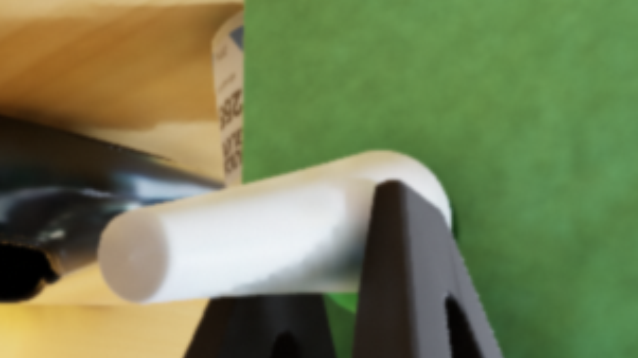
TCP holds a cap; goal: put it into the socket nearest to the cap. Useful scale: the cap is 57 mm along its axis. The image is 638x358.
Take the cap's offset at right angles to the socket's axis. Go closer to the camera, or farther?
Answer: Farther.
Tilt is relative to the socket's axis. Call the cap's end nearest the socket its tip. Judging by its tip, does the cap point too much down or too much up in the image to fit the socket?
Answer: up
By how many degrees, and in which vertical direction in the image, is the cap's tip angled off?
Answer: 10.6° up
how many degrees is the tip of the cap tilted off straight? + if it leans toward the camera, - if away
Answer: -4.3°
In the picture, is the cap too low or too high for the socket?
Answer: It's too high in the picture.
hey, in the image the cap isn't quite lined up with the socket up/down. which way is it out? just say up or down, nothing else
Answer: up
